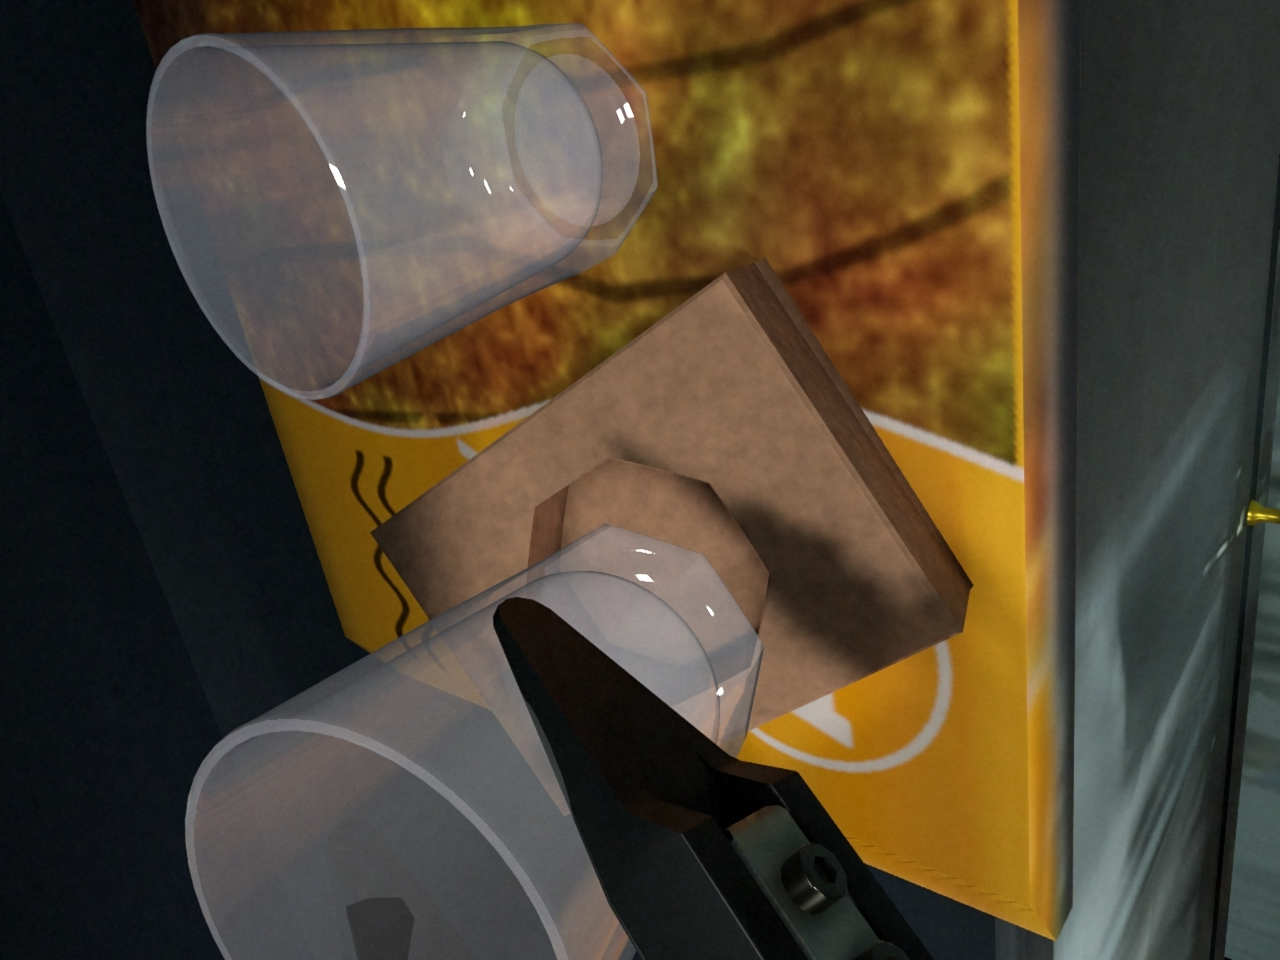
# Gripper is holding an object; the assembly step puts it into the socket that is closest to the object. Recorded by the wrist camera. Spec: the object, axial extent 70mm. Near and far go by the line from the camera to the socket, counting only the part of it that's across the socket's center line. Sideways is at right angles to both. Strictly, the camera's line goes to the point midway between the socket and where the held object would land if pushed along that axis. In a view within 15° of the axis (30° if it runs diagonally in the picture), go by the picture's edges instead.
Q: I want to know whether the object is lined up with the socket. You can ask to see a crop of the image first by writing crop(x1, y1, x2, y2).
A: crop(130, 180, 910, 960)
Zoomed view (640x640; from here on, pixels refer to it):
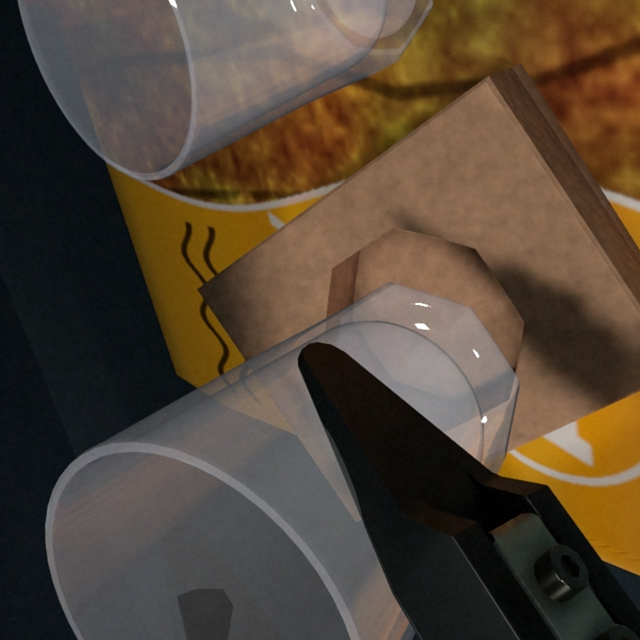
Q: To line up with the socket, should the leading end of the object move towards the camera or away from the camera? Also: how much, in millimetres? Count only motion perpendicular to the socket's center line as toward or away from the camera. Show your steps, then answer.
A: Leading end at (422, 379), socket at (419, 332)
Gap along the axis ≈ 11.6 mm
Pushed straight in, it lands at (442, 356)
Its miss has a component of 1.9 px away from the camera
Scale that way ≈ 4.04 px/mm
Offset = 1.9 / 4.04 = 0.5 mm
Final answer: towards, 0.5 mm
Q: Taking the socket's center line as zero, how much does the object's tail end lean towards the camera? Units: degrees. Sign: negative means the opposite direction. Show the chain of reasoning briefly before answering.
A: If it were straight, the object would be seen about 33° from end-on
It's seen about 37° from end-on
Its tail end leans 37 - 33 = 4° away from the camera, so its leading end points towards the camera
Final answer: -4
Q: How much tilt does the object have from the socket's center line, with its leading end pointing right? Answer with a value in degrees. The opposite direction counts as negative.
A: 2
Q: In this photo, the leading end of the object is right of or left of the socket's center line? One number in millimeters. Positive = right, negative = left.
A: 7.0
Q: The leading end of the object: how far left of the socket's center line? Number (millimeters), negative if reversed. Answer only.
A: -7.0
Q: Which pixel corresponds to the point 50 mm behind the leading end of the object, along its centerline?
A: (280, 529)
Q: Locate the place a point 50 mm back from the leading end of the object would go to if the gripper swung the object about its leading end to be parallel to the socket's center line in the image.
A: (300, 525)
